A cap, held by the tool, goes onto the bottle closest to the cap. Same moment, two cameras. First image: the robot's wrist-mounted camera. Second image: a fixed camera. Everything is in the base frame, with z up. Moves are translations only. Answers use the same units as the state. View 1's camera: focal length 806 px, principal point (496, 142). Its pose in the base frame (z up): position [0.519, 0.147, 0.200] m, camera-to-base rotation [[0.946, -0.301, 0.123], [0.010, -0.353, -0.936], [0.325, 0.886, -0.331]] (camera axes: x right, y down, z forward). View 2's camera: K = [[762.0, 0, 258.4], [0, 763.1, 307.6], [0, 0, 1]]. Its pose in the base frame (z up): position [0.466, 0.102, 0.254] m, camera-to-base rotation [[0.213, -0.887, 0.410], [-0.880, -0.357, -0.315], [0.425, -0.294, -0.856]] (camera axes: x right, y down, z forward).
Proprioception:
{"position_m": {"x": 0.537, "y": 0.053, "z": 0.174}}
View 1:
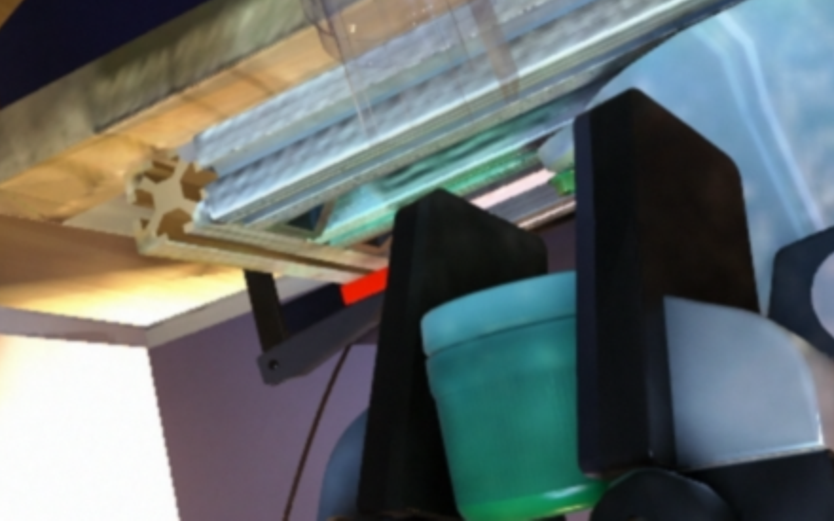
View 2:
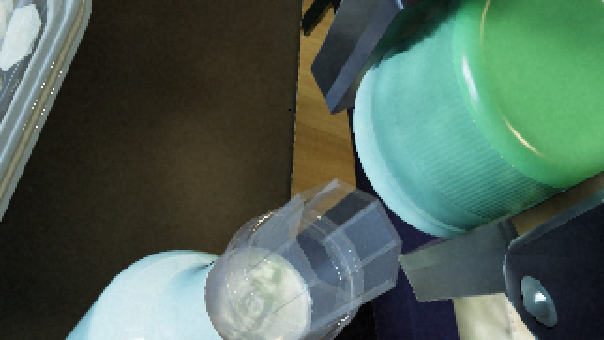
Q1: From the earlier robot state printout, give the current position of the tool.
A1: {"x": 0.537, "y": 0.053, "z": 0.174}
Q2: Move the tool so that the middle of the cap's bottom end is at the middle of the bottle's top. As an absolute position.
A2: {"x": 0.534, "y": 0.051, "z": 0.149}
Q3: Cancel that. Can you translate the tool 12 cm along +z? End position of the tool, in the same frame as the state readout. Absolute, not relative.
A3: {"x": 0.537, "y": 0.053, "z": 0.294}
